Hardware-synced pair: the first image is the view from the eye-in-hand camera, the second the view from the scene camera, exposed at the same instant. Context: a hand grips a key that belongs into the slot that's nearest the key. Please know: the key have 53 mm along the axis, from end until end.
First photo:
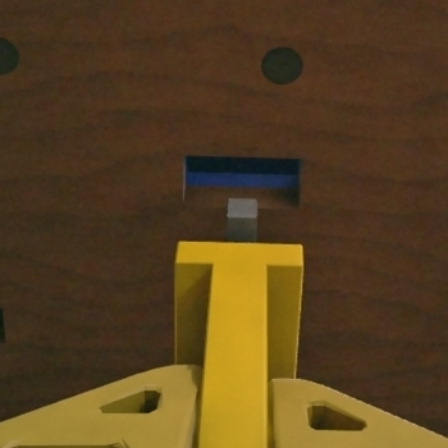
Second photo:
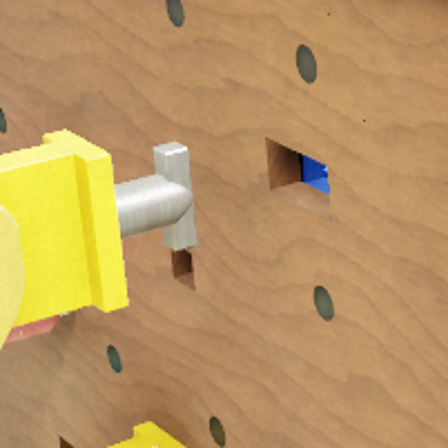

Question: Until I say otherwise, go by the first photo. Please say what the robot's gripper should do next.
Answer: Move the key 2 mm farther from the camera. Then guide it straight in.
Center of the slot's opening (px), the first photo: (242, 182)
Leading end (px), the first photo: (240, 248)
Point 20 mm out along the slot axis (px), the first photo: (240, 265)
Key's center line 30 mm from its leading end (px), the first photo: (233, 424)
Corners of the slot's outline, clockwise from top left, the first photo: (183, 156), (302, 159), (299, 208), (183, 205)
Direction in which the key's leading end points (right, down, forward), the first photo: [-0.03, -0.45, 0.89]
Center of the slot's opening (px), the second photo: (298, 178)
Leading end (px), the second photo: (187, 193)
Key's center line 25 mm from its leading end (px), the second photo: (33, 234)
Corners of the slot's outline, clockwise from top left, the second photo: (265, 137), (327, 166), (331, 220), (270, 189)
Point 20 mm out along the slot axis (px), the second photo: (186, 209)
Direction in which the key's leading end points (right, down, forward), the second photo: [0.79, -0.27, 0.55]
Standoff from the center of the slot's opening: 20 mm
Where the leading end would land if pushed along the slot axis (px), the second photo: (296, 163)
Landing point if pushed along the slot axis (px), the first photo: (242, 169)
